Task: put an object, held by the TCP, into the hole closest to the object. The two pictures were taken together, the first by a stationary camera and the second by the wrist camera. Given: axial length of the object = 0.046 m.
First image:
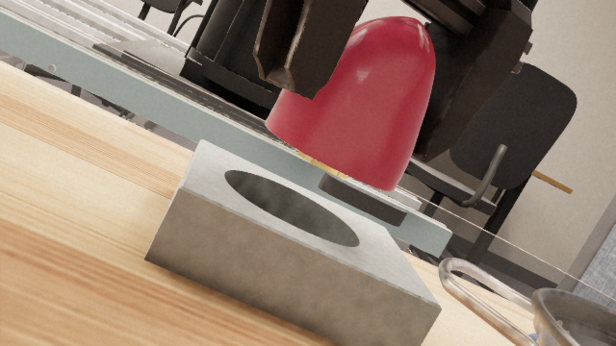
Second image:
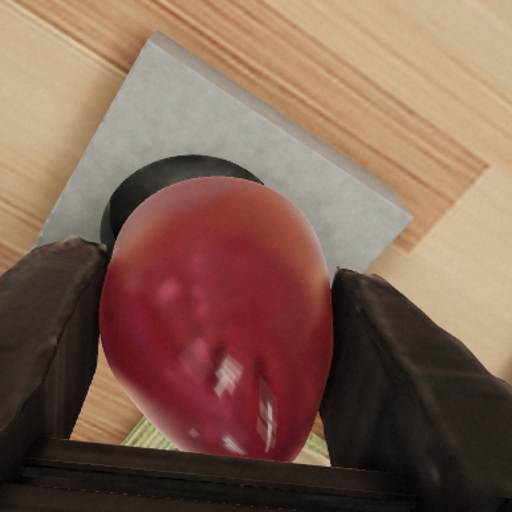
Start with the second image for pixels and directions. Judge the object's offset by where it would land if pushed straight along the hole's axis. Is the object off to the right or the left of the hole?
It's off to the right.
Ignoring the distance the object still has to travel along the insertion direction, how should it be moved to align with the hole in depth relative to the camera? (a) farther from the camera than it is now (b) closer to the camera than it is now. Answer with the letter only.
a
